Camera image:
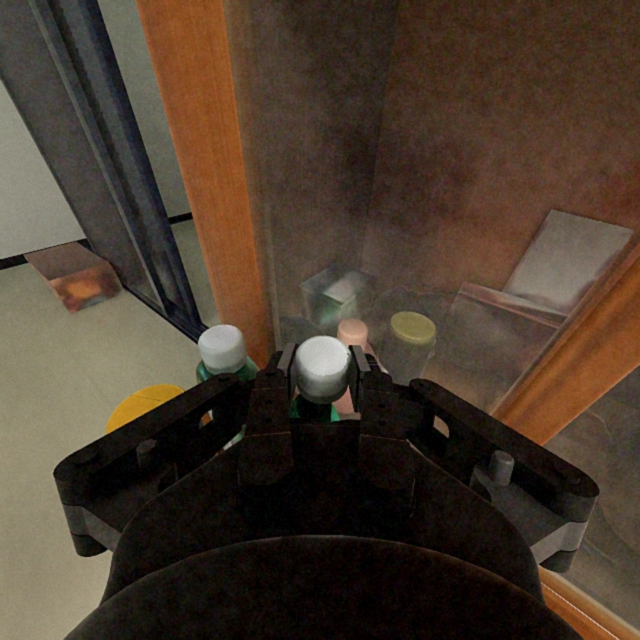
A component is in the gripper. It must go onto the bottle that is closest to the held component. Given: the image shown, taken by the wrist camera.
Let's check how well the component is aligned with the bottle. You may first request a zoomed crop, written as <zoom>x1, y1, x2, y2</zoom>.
<zoom>270, 300, 400, 430</zoom>
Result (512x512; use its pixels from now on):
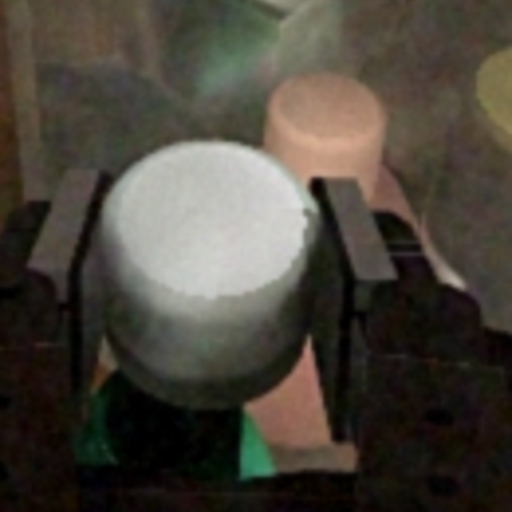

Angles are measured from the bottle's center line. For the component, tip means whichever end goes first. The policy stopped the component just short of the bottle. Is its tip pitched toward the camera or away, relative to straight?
Its tip is pitched away from the camera.

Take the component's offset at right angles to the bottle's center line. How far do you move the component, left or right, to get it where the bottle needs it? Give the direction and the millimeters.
5 mm left

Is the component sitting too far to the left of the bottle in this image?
No

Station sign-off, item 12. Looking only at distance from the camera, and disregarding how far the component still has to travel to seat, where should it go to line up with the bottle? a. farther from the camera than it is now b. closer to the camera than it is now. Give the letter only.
b

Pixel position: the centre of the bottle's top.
(168, 413)

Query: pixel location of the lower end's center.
(206, 313)

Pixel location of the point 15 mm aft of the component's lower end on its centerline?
(210, 255)

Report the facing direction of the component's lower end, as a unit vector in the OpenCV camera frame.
[-0.03, 0.70, 0.71]

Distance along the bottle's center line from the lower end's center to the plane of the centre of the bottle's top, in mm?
8 mm

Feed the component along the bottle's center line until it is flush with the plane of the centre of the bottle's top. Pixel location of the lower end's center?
(204, 344)

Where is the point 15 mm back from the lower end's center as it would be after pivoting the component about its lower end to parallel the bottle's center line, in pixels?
(210, 246)
